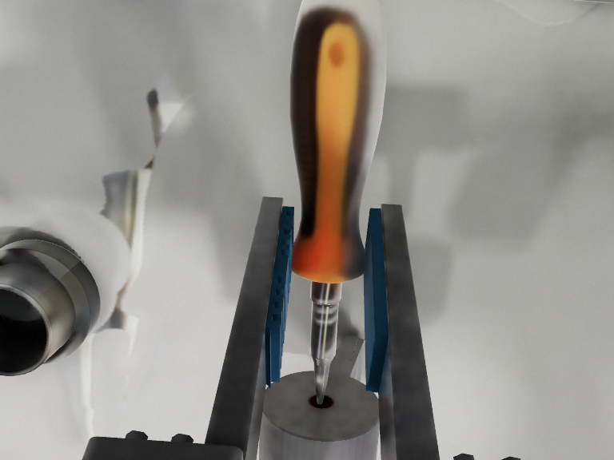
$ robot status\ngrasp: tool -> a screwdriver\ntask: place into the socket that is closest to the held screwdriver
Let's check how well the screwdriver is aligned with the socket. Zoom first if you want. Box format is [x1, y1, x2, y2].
[270, 320, 390, 440]
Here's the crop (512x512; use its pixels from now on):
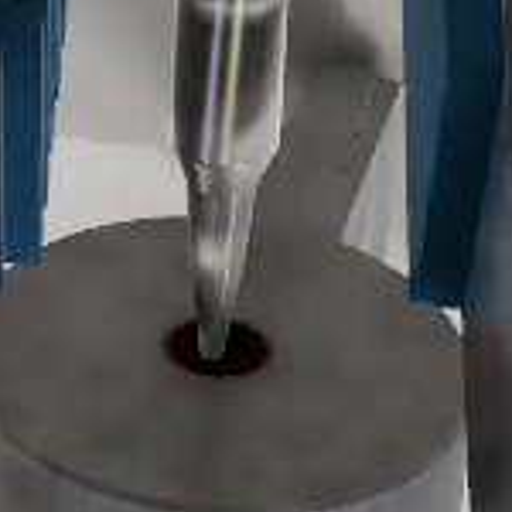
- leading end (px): (211, 354)
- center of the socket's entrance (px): (218, 347)
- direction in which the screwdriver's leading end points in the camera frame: [-0.04, 0.96, 0.28]
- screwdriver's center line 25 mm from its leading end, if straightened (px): (234, 47)
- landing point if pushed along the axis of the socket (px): (211, 360)

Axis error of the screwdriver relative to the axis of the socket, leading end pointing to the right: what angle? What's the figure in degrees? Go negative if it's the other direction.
1

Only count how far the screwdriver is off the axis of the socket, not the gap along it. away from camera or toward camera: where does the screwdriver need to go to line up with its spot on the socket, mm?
away from camera, 1.8 mm
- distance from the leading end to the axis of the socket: 1.8 mm
